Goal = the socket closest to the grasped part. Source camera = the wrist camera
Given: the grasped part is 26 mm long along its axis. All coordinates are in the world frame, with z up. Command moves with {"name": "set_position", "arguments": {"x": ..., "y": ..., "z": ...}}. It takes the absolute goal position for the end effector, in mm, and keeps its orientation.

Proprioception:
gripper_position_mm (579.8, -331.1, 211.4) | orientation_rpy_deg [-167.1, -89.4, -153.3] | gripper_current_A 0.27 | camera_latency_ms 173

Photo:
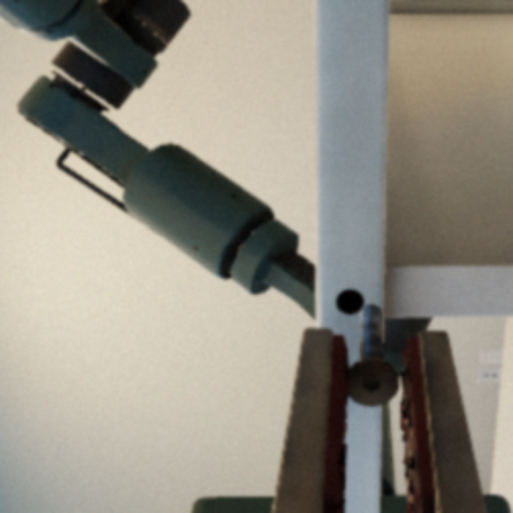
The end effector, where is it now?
(579.8, -331.1, 211.4)
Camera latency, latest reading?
173 ms
